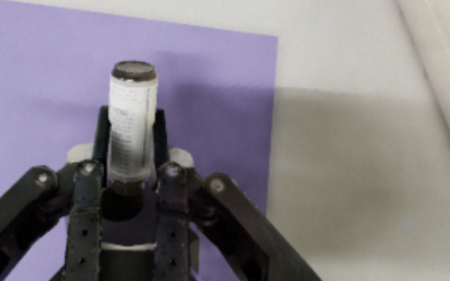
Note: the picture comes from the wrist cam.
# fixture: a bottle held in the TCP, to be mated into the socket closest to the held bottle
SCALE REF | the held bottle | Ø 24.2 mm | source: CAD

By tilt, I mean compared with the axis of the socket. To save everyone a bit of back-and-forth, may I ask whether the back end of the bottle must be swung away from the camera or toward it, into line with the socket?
Toward

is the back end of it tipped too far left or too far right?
right

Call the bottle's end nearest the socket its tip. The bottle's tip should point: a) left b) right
b

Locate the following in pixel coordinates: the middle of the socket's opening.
(120,201)

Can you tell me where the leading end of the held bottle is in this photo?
(128,184)

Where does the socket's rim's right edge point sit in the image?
(144,199)

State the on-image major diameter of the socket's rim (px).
49 px

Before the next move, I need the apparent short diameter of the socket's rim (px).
37 px

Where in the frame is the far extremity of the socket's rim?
(119,184)

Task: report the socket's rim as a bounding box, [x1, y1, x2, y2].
[95, 184, 144, 221]

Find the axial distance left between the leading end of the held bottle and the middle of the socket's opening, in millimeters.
11.7 mm

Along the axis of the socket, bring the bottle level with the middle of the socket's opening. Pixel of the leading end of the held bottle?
(129,201)

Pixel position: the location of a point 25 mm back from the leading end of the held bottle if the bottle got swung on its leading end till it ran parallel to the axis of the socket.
(125,146)

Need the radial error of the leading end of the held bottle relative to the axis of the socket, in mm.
5.1 mm
